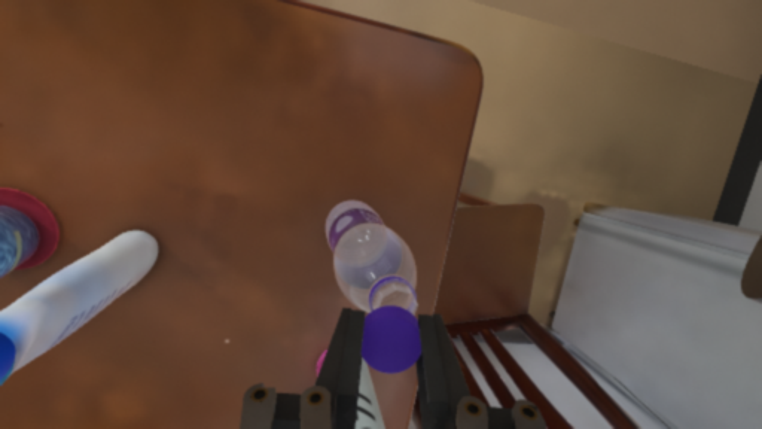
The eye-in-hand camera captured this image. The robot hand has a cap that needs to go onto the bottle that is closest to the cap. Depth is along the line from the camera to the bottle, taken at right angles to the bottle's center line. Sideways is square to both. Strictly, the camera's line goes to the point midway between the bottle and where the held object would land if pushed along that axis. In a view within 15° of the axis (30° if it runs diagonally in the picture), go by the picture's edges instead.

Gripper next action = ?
Tilt the cap's tail end 12° to the right and 6° further from the camera, pivoting on its leading end. Move the cap 9.8 mm to the right and 6.5 mm further from the camera. Then slide it straight on.

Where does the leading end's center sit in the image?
(390, 333)

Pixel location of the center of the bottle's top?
(397, 308)

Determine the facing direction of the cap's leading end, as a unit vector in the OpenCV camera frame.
[0.02, -0.21, 0.98]

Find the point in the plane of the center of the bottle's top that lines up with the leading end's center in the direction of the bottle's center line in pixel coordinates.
(378, 307)
